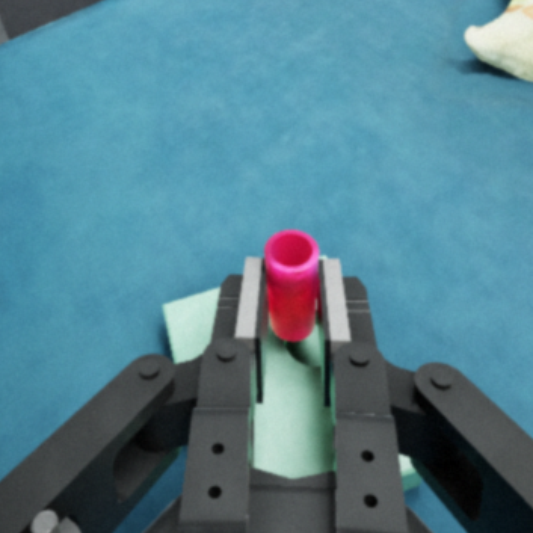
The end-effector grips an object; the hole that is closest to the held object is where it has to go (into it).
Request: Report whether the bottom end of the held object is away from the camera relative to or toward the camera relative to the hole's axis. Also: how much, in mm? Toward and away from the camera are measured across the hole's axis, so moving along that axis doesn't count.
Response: Away, 3 mm
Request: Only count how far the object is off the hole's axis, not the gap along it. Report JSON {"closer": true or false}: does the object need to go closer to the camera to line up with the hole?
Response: {"closer": true}
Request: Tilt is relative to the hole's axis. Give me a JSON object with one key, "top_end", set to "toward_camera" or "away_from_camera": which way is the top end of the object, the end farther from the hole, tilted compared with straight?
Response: {"top_end": "away_from_camera"}
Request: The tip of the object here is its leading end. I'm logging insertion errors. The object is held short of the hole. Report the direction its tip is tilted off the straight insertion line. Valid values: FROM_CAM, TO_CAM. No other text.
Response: TO_CAM
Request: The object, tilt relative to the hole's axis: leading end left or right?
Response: Left
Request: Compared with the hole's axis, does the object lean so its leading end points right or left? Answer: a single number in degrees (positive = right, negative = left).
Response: -2
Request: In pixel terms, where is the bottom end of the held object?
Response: (292, 322)
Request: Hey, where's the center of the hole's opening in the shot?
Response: (313, 336)
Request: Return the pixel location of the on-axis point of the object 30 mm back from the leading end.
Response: (291, 262)
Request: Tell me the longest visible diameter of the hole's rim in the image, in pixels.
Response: 60 px
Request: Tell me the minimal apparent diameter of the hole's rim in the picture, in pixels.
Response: 56 px
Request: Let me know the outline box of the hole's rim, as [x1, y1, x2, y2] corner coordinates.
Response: [283, 309, 343, 366]
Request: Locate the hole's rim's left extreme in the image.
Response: (283, 337)
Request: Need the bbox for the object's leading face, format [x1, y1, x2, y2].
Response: [270, 303, 315, 343]
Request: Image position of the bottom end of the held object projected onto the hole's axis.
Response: (313, 330)
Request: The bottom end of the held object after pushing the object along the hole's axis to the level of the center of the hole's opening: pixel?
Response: (293, 329)
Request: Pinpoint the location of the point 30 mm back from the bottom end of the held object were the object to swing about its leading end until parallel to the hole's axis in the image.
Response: (289, 271)
